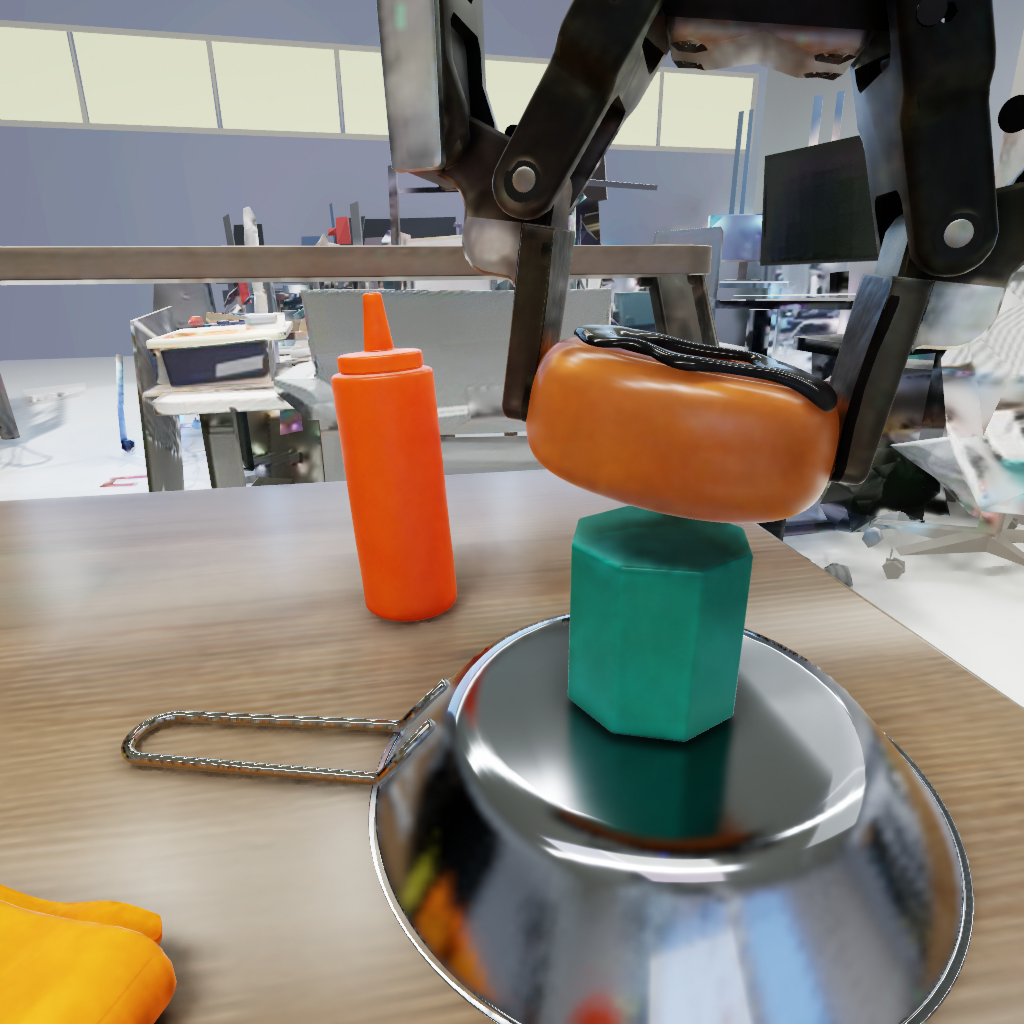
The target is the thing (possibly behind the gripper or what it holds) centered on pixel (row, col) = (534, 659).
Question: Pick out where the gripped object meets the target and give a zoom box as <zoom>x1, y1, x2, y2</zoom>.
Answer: <zoom>520, 240, 950, 670</zoom>
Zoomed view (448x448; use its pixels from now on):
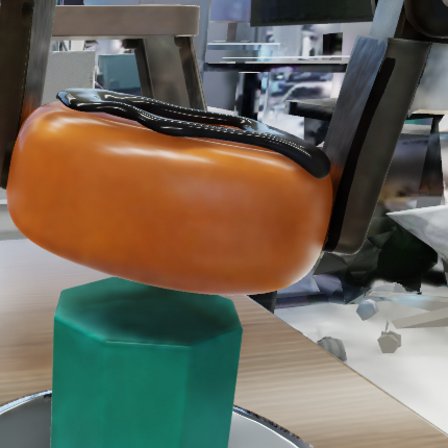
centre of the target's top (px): [145, 306]
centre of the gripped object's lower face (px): [150, 248]

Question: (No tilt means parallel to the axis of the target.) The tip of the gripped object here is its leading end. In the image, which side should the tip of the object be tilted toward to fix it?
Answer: Right

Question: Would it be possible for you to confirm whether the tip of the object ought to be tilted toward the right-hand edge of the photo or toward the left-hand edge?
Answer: It ought to be tilted toward the right-hand edge.
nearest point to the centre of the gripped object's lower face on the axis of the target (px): [149, 249]
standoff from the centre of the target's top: 0.0127 m
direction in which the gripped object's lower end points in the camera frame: [-0.13, 0.92, 0.36]
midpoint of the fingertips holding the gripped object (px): [154, 229]
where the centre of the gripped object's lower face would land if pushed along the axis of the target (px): [146, 306]
